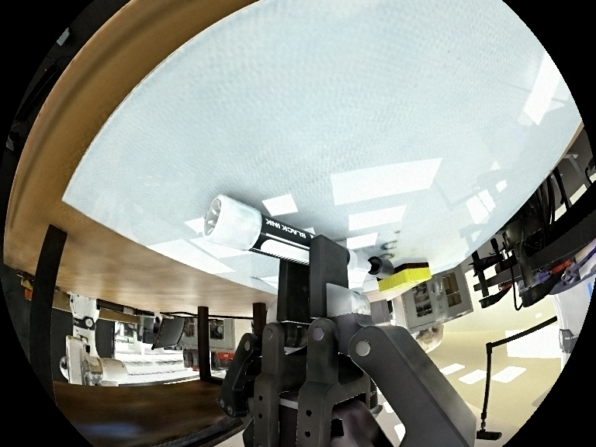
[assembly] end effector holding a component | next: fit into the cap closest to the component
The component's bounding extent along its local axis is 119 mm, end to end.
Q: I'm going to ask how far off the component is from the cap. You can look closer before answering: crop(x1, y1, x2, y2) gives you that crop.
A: crop(330, 220, 430, 320)
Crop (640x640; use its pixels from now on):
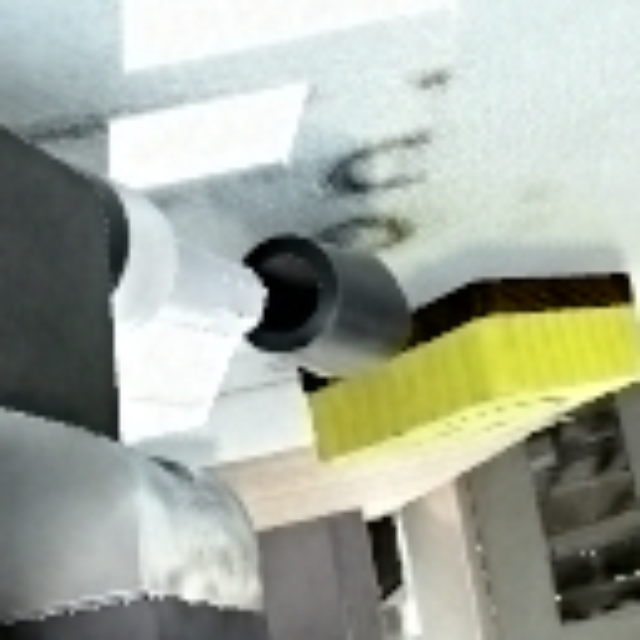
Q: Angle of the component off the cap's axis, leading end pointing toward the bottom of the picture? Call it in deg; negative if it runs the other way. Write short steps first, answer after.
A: Leading end at [232, 301]
20 mm back along its center line: [150, 277]
If it were straight, that would be at [152, 277]
The difference has a component of 0.2 px toward the bottom of the picture
At about 9.37 px/mm, that's 0.2 / 9.37 = 0.0 mm
Its tail end leans asin(0.0 / 20) = 0° that way
So: 0
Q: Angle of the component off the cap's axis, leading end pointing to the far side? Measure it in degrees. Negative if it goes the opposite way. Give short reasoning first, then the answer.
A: If it were straight, the component would be seen about 27° from end-on
It's seen about 28° from end-on
Its tail end leans 28 - 27 = 1° to the far side, so its leading end points to the near side
So: -1
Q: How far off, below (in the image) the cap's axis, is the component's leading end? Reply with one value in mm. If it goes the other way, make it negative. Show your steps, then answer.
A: Leading end at [232, 301], cap at [282, 293]
Gap along the axis ≈ 12.5 mm
Pushed straight in, it lands at [274, 313]
Its miss has a component of 21.6 px toward the bottom of the picture
Scale that way ≈ 7.92 px/mm
Offset = 21.6 / 7.92 = 2.7 mm
So: 2.7
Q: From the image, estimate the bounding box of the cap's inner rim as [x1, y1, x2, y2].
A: [247, 254, 318, 333]
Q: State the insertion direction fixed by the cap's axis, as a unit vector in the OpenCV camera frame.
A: [0.69, 0.29, 0.66]
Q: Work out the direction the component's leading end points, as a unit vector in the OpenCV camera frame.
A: [0.70, 0.30, 0.65]
